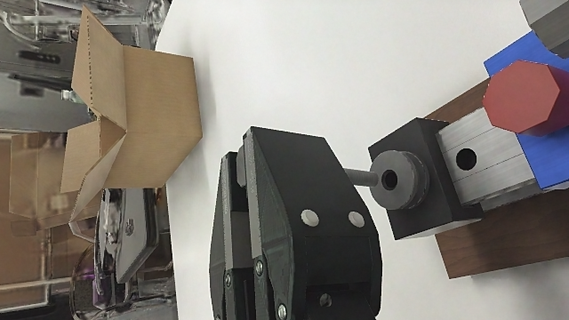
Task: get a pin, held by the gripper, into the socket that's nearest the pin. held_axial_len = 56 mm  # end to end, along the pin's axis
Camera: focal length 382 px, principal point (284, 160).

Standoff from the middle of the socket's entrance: 0.86 cm
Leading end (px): (374, 179)
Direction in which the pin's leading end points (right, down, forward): [0.87, 0.12, 0.48]
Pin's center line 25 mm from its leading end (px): (322, 173)
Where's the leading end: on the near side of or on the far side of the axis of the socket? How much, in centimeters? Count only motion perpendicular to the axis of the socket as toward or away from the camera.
Near side, 0.03 cm
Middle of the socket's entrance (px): (389, 180)
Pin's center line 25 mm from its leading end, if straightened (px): (324, 179)
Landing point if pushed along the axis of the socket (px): (390, 179)
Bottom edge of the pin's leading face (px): (374, 187)
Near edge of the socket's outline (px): (396, 180)
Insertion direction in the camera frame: [0.84, 0.03, 0.54]
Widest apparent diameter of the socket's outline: 18 px
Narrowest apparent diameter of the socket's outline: 14 px
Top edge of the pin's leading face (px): (375, 172)
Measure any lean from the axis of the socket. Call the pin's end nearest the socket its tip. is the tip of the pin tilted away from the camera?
no
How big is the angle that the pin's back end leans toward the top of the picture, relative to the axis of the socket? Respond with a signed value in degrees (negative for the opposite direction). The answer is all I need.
5
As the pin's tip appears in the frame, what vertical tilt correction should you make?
Tip tilted up
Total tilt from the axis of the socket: 6°
